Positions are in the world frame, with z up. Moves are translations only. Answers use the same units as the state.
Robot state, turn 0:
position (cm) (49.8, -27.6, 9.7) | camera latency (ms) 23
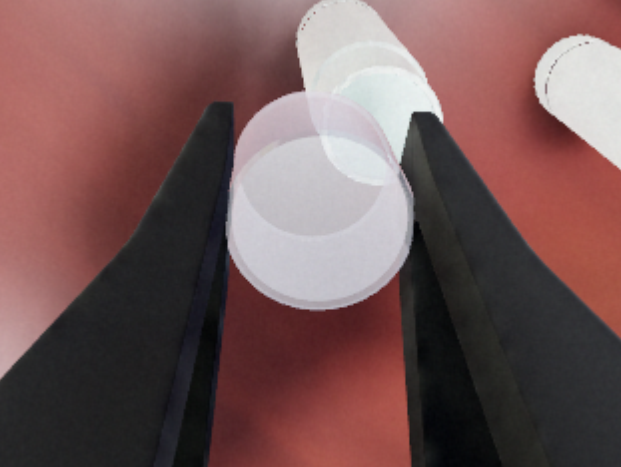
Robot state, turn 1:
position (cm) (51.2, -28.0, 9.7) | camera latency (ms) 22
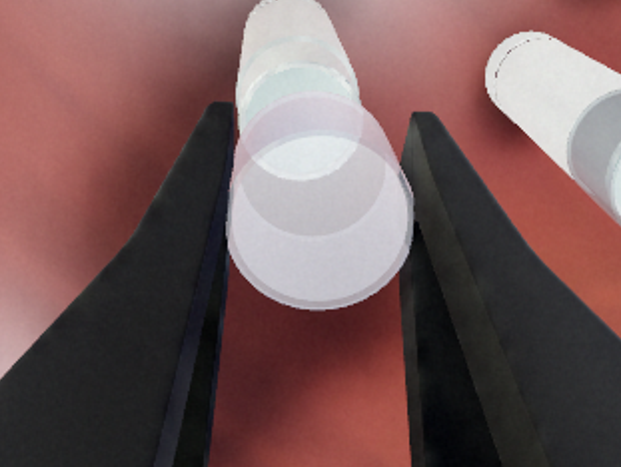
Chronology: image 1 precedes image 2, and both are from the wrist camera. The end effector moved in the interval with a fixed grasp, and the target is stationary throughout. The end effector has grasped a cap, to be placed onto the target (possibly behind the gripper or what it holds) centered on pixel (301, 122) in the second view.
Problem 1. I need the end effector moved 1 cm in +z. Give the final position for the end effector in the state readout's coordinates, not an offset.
(51.2, -28.0, 10.7)
